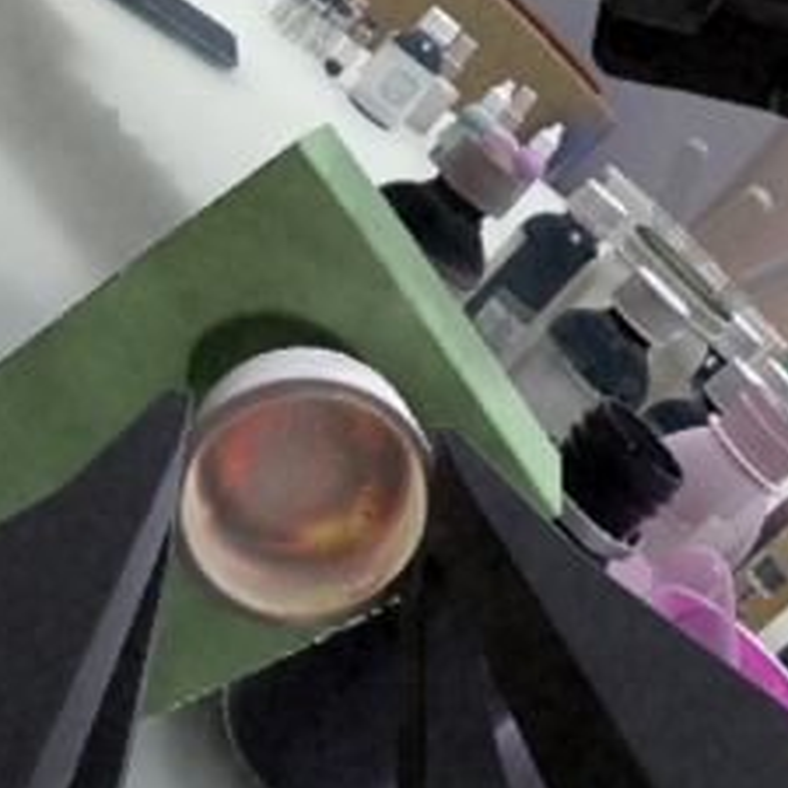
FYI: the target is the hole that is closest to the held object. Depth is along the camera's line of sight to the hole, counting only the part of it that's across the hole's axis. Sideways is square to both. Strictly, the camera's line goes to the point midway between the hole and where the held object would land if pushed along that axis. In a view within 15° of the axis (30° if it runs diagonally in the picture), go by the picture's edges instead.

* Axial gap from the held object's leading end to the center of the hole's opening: 17 mm
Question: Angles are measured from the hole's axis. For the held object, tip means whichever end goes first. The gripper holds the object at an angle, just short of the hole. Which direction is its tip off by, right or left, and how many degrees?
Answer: Left, 10.2 degrees
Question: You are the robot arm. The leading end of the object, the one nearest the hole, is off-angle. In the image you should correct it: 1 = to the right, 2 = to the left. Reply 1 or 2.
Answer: 1
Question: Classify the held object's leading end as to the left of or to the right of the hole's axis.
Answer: Right
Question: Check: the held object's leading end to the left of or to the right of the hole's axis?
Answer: Right
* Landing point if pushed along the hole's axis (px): (328, 406)
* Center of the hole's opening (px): (271, 418)
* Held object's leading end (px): (301, 458)
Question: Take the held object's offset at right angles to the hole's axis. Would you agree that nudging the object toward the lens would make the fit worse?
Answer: Yes
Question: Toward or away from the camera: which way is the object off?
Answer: Toward the camera
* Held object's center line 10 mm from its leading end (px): (303, 489)
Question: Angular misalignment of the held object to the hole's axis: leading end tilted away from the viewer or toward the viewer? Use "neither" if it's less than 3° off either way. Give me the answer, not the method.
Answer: Away
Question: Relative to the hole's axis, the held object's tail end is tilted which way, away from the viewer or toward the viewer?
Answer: Toward
